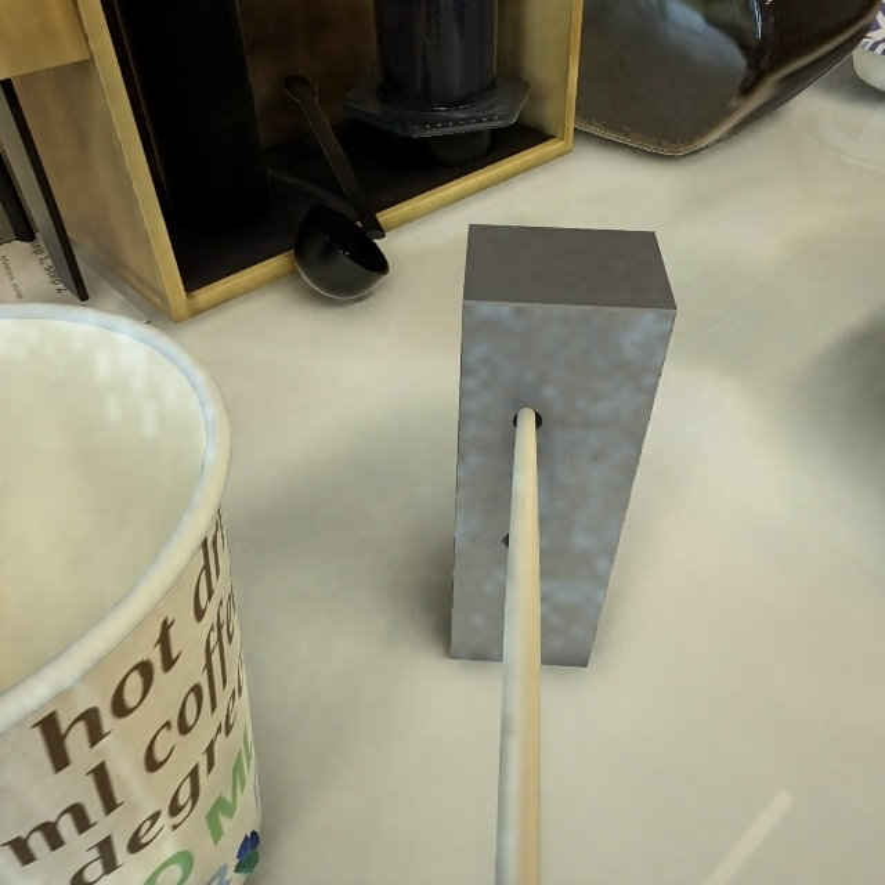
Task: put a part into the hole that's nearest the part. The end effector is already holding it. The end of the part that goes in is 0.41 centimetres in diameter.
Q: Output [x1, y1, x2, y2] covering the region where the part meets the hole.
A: [430, 310, 590, 470]
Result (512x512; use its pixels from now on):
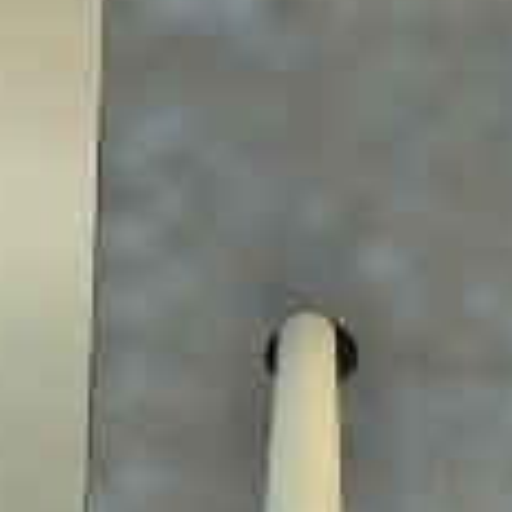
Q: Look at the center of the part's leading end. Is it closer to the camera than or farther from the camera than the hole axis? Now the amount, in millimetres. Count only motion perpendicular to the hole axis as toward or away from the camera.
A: 2.1 mm closer
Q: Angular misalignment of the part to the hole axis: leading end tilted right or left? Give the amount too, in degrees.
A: 1.6° right
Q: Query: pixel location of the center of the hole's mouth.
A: (311, 355)
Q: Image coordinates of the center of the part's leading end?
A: (306, 331)
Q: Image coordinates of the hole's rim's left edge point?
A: (263, 356)
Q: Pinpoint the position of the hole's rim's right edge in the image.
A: (359, 354)
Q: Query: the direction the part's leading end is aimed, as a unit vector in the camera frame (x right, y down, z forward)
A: [0.09, -0.66, 0.75]
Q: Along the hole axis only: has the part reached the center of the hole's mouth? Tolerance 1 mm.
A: yes
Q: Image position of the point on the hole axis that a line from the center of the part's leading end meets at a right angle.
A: (311, 357)
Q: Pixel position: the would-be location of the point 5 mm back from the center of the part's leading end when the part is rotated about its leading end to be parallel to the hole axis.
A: (308, 387)
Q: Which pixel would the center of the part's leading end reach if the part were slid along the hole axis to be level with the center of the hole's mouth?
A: (306, 329)
